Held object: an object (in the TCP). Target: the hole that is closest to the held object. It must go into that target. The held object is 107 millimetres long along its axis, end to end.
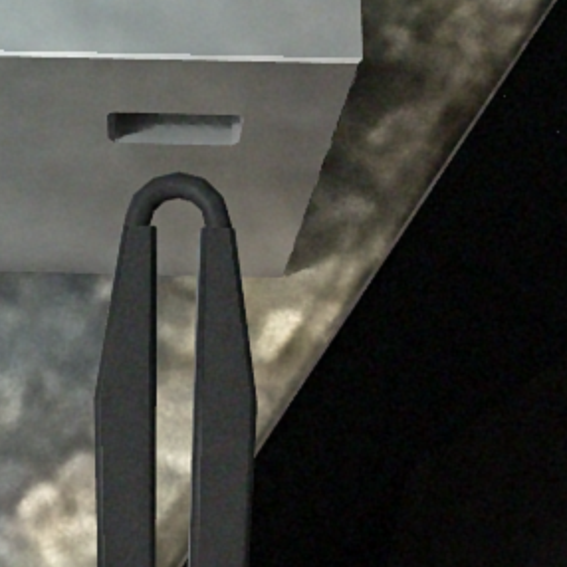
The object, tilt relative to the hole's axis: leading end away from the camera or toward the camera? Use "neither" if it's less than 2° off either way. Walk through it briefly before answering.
If it were straight, the object would be seen about 65° from end-on
It's seen about 65° from end-on
Its back end leans 65 - 65 = 0°
=> neither
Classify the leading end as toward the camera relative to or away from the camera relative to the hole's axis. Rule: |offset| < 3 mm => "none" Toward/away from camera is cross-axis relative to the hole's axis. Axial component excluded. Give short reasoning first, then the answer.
Leading end at (178, 172), hole at (174, 129)
Gap along the axis ≈ 12.9 mm
Pushed straight in, it lands at (180, 93)
Its miss has a component of 35.9 px toward the camera
Scale that way ≈ 3.16 px/mm
Offset = 35.9 / 3.16 = 11.4 mm
=> Toward
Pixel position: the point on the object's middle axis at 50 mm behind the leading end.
(173, 516)
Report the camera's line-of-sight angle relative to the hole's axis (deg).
62°
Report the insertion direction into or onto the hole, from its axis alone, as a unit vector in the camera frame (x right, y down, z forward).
[0.03, -0.96, 0.28]
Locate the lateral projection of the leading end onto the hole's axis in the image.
(173, 204)
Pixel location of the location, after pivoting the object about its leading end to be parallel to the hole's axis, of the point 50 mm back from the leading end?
(173, 516)
